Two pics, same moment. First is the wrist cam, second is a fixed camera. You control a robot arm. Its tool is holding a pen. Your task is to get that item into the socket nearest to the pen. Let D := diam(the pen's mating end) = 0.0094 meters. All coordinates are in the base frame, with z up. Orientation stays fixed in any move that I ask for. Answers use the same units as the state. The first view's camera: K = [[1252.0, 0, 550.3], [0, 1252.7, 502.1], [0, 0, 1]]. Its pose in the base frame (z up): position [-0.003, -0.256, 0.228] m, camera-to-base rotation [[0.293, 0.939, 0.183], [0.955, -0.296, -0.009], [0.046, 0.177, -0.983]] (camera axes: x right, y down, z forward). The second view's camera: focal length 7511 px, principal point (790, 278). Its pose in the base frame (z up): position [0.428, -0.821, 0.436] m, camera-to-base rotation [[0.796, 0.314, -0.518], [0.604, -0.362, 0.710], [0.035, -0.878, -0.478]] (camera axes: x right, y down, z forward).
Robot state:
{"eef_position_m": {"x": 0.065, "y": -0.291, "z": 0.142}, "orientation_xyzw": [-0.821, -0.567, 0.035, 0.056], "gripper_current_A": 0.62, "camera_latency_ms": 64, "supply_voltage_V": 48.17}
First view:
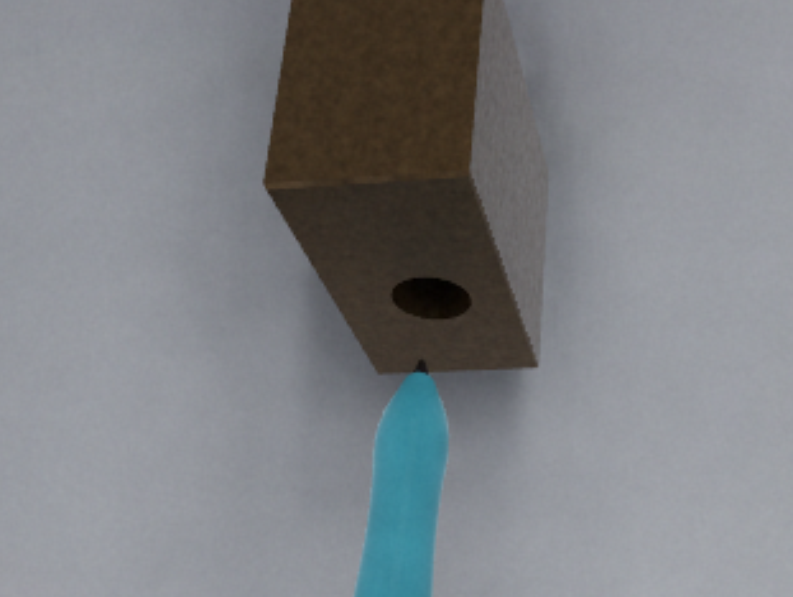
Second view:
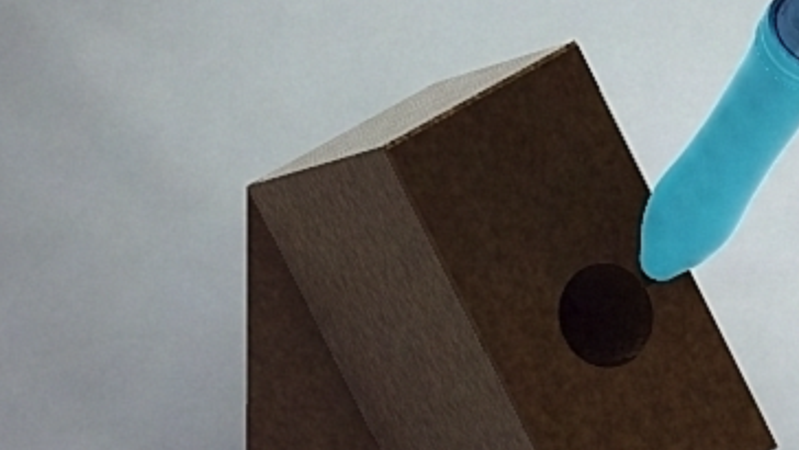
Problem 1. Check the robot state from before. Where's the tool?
{"x": 0.065, "y": -0.291, "z": 0.142}
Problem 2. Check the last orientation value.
[-0.821, -0.567, 0.035, 0.056]
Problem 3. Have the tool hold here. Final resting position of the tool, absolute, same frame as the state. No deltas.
{"x": 0.065, "y": -0.291, "z": 0.142}
